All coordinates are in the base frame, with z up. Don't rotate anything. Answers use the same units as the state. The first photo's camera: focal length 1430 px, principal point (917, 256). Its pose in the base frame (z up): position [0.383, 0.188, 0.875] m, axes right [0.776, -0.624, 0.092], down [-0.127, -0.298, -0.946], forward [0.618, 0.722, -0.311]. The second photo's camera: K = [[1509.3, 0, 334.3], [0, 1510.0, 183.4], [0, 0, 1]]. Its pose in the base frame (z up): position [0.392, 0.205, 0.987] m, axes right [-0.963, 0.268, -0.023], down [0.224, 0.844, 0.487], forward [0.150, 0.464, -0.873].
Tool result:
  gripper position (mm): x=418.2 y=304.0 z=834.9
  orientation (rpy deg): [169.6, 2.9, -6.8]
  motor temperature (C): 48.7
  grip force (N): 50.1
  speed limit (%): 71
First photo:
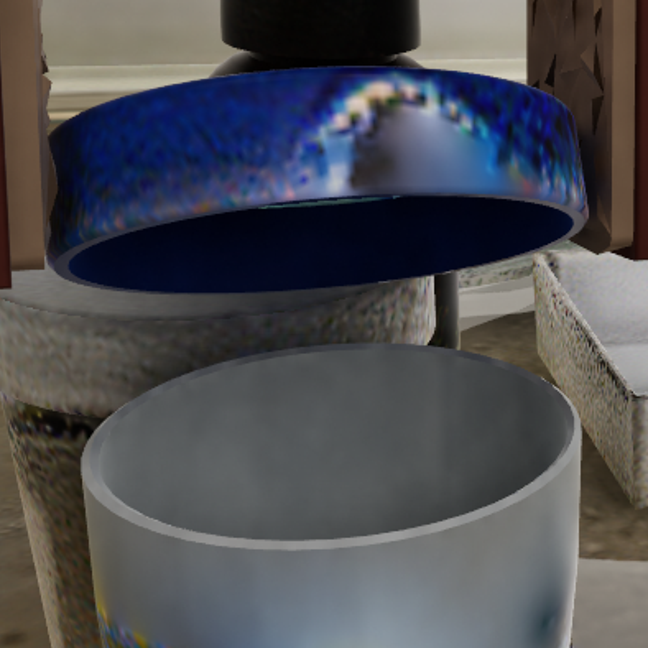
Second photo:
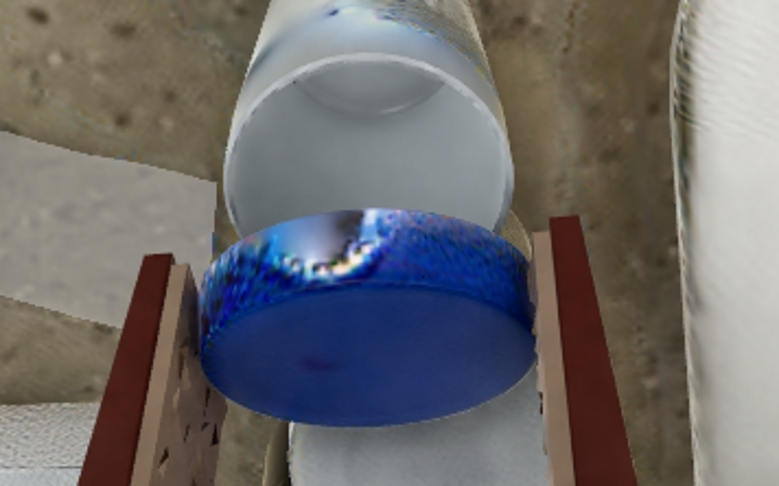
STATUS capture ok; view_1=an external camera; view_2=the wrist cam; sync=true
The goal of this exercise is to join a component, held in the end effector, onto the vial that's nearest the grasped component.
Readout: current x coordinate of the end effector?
418.2
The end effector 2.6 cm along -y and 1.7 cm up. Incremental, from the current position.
x=0.0 y=-26.0 z=17.0
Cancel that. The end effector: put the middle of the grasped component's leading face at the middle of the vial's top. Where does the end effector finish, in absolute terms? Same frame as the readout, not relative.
x=416.1 y=296.8 z=822.5
